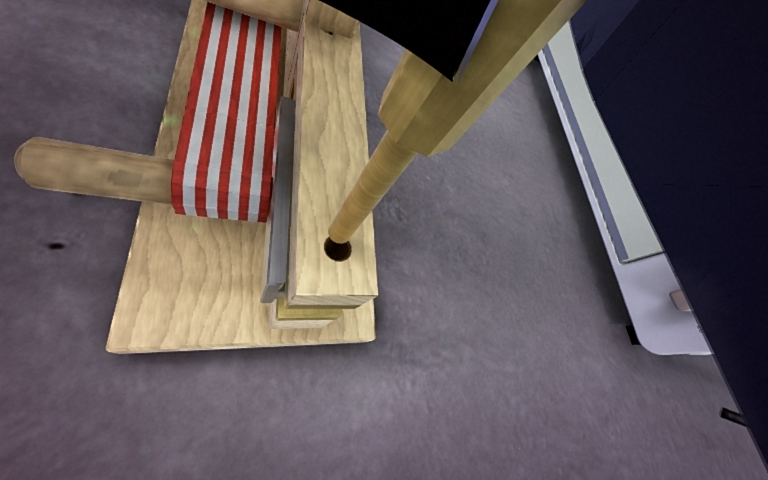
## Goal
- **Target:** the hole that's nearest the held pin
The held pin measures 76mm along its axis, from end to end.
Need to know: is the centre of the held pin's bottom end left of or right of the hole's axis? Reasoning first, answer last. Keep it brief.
Lower end at (338, 234), hole at (338, 247)
Gap along the axis ≈ 3.5 mm
Pushed straight in, it lands at (334, 239)
Its miss has a component of 4.4 px left
Scale that way ≈ 3.63 px/mm
Offset = 4.4 / 3.63 = 1.2 mm
Answer: left
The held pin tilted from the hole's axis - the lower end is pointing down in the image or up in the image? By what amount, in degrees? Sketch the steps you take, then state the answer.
Lower end at (338, 234)
30 mm back along its center line: (382, 170)
If it were straight, that would be at (385, 171)
The difference has a component of 0.7 px down in the image
At about 4.57 px/mm, that's 0.7 / 4.57 = 0.2 mm
Its top leans asin(0.2 / 30) = 0° that way
Answer: 0°
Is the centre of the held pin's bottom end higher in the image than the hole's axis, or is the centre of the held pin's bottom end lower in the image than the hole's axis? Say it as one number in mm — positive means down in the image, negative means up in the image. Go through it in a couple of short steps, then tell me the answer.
Lower end at (338, 234), hole at (338, 247)
Gap along the axis ≈ 3.5 mm
Pushed straight in, it lands at (334, 239)
Its miss has a component of 7.3 px up in the image
Scale that way ≈ 3.41 px/mm
Offset = 7.3 / 3.41 = 2.1 mm
Answer: -2.1
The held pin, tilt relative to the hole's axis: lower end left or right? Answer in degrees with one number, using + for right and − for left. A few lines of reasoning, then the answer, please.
Lower end at (338, 234)
30 mm back along its center line: (382, 170)
If it were straight, that would be at (385, 171)
The difference has a component of 3.2 px left
At about 5.25 px/mm, that's 3.2 / 5.25 = 0.6 mm
Its top leans asin(0.6 / 30) = 1° that way, so its lower end points right
Answer: +1
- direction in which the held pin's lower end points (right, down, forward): [-0.39, 0.37, 0.84]
